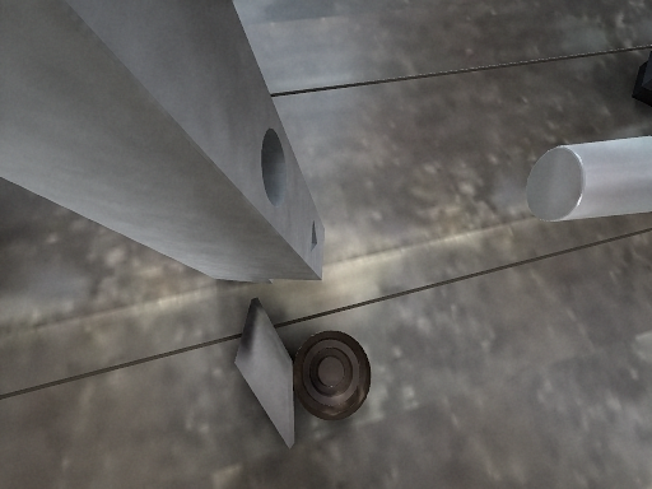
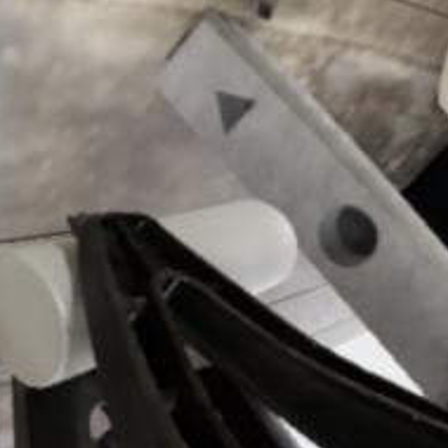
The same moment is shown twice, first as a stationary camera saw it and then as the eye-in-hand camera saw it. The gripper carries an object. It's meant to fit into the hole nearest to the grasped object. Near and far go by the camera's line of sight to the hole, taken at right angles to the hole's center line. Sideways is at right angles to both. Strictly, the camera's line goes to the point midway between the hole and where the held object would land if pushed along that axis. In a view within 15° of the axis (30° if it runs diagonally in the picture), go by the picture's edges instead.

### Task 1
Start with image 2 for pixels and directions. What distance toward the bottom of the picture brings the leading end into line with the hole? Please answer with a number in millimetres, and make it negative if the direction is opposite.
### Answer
7

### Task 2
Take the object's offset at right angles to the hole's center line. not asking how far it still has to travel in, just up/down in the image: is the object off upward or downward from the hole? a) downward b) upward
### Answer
b

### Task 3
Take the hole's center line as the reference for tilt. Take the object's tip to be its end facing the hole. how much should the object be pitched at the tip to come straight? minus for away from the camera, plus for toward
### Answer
-6°
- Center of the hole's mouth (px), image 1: (275,170)
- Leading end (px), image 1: (550,186)
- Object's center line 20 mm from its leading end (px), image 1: (631,179)
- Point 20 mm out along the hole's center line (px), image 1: (346,168)
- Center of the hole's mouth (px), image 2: (346,235)
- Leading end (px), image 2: (257,242)
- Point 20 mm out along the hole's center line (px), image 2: (331,243)
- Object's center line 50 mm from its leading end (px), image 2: (105,292)
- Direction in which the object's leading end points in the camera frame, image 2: [0.55, -0.05, 0.83]
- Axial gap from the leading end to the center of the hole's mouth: 73 mm
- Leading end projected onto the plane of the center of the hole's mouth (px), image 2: (339,215)
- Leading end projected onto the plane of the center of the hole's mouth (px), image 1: (281,190)

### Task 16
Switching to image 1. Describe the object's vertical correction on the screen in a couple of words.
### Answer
Move it up

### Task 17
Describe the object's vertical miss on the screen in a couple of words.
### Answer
Too far down
